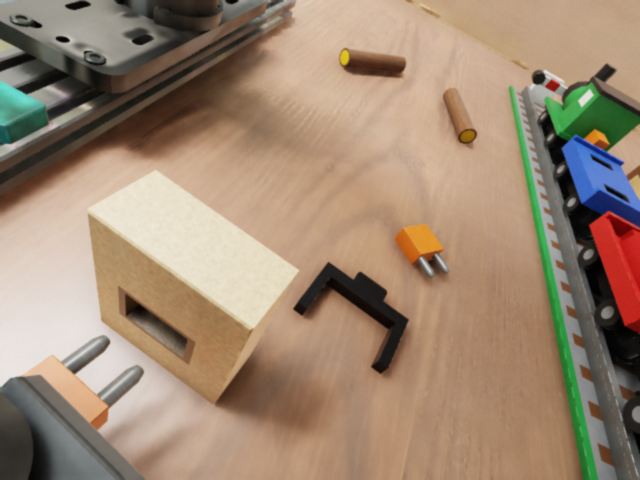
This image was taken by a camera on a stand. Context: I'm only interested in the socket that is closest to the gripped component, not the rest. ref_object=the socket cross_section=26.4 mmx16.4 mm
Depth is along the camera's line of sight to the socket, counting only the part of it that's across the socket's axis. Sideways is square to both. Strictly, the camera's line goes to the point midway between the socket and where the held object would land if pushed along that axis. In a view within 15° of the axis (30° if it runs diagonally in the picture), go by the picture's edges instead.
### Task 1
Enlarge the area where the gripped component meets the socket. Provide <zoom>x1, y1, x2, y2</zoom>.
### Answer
<zoom>30, 220, 230, 420</zoom>
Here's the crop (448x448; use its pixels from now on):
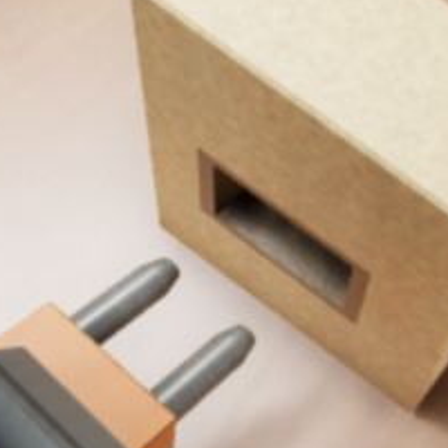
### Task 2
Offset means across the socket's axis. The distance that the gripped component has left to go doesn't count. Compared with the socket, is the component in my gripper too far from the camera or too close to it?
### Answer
It's too close to the camera.
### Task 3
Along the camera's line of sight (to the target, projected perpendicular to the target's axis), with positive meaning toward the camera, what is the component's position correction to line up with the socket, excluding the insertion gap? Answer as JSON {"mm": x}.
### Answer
{"mm": -5.5}
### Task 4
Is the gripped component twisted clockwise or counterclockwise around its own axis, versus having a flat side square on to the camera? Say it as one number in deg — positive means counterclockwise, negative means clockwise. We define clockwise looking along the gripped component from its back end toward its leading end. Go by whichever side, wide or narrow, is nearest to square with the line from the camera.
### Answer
+17.7
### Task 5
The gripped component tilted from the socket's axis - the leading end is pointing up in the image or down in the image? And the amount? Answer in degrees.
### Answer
5.0° down
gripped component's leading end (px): (209,299)
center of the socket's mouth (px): (280,239)
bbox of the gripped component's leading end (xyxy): [161, 253, 259, 344]
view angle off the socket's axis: 70.4°
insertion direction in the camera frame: [0.45, -0.56, 0.70]
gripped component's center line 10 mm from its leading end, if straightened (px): (147,358)
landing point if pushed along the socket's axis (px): (286,227)
